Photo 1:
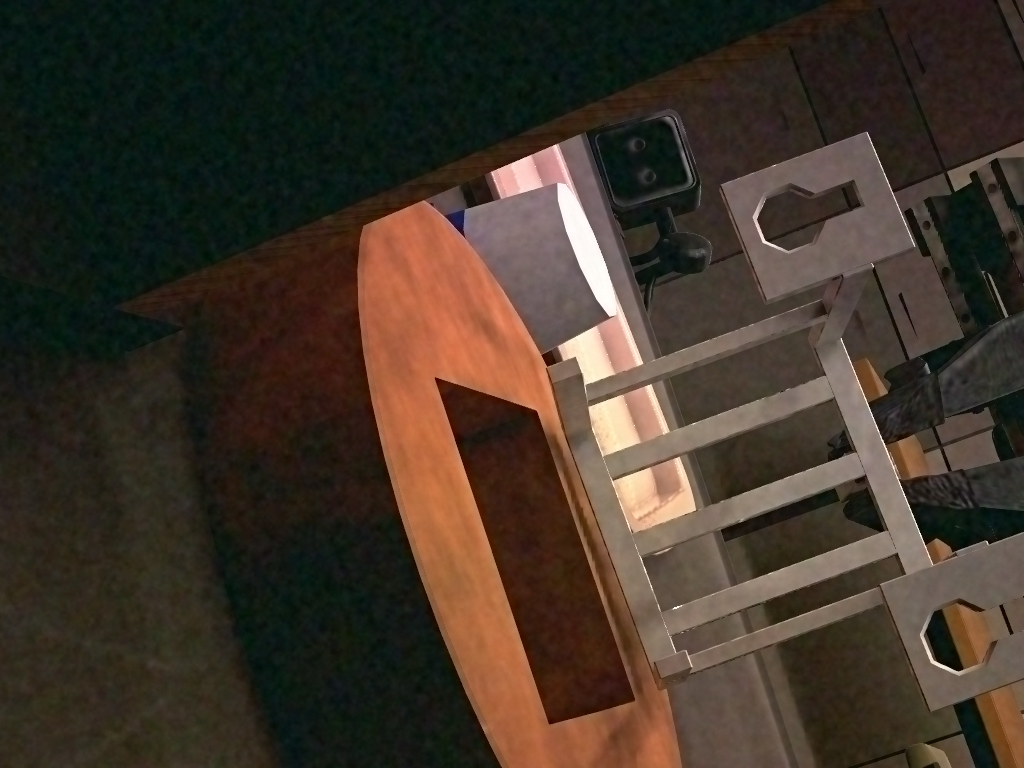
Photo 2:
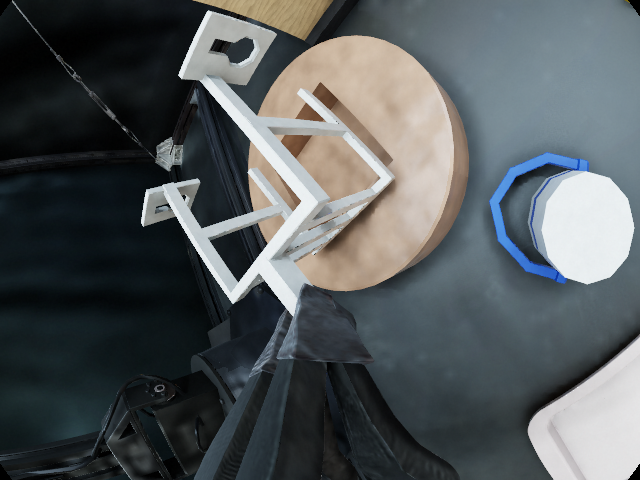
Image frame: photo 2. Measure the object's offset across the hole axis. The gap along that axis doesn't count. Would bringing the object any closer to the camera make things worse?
Yes

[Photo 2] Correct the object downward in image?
No

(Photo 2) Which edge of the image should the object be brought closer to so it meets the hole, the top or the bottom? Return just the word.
top

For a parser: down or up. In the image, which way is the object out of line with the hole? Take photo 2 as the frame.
down

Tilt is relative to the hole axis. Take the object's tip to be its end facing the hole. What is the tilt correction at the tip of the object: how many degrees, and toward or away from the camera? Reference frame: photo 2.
11° toward the camera

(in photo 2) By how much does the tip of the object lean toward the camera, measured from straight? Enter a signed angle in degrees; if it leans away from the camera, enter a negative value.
-11°

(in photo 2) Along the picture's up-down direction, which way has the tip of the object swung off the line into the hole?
Upward

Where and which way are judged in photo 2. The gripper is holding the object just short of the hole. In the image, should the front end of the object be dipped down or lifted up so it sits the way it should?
down
